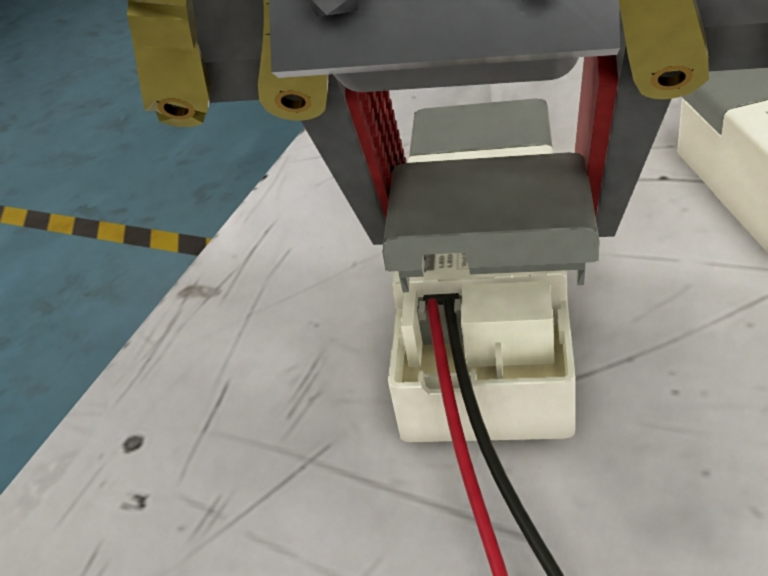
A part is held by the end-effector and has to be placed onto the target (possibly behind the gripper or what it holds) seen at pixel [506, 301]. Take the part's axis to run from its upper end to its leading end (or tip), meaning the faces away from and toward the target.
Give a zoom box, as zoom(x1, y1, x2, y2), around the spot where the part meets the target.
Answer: zoom(310, 140, 620, 450)
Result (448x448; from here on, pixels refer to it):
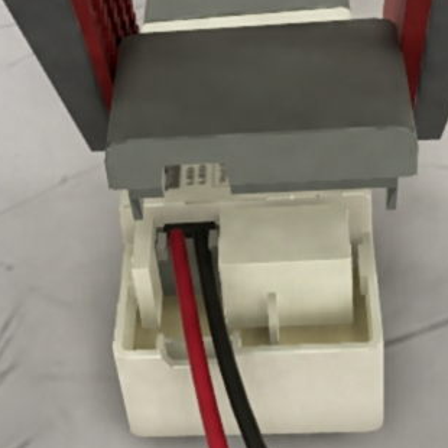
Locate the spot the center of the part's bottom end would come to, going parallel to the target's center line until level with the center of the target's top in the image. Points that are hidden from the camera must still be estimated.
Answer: (269, 248)
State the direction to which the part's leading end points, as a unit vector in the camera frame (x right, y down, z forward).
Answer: [0.13, 0.74, 0.66]
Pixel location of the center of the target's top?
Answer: (284, 233)
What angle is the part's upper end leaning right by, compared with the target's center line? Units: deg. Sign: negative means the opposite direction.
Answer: 1
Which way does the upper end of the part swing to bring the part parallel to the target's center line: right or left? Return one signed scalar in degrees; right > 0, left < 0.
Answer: -1
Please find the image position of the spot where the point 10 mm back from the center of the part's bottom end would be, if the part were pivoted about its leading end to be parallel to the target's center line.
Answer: (257, 112)
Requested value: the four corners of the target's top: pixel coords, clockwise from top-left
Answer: (219, 209), (347, 201), (353, 258), (218, 266)
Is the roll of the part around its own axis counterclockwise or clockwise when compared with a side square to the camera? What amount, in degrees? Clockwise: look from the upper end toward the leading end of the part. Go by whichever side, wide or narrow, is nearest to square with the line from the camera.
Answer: 2° clockwise
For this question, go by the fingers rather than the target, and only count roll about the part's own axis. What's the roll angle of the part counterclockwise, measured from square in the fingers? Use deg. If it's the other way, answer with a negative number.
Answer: 1
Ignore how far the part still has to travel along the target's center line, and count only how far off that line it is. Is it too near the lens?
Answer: Yes
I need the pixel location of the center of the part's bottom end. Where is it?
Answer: (262, 168)
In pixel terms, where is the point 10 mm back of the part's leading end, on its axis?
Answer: (258, 112)
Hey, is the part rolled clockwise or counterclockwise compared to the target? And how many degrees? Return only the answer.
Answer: 0°
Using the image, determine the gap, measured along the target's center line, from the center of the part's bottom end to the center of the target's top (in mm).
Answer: 15.9
